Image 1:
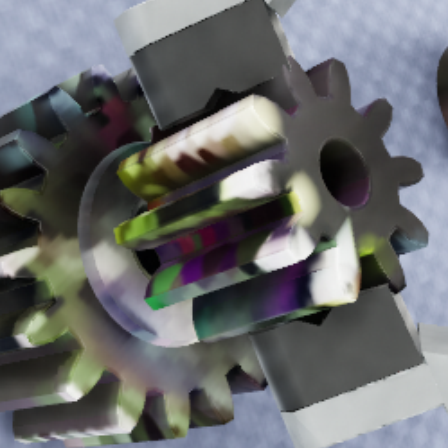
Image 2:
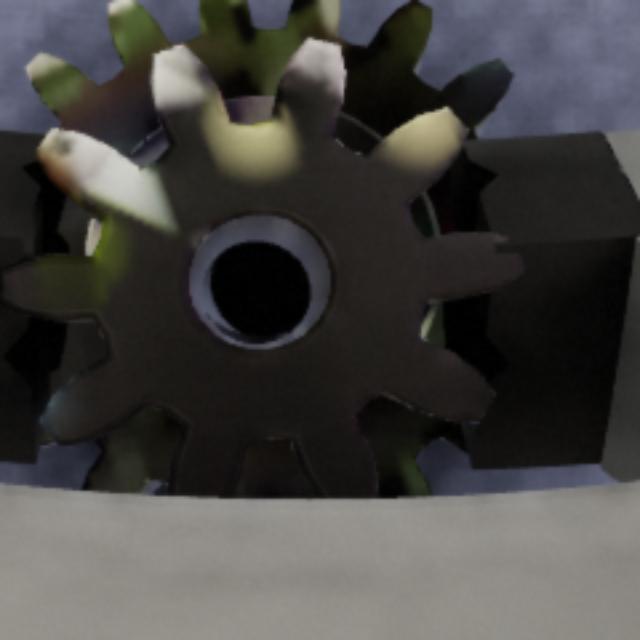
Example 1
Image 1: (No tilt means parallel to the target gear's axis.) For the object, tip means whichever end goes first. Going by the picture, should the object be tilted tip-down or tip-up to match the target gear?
tip-up

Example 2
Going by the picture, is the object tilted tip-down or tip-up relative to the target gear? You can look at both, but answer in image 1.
tip-down

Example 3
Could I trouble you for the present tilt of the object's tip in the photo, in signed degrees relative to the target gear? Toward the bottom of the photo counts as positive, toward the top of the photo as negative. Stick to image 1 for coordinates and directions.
+3°

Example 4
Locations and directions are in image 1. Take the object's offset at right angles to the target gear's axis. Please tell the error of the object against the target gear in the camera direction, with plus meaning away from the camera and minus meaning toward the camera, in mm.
+3 mm

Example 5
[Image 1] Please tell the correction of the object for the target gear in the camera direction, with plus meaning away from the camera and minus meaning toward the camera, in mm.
-3 mm
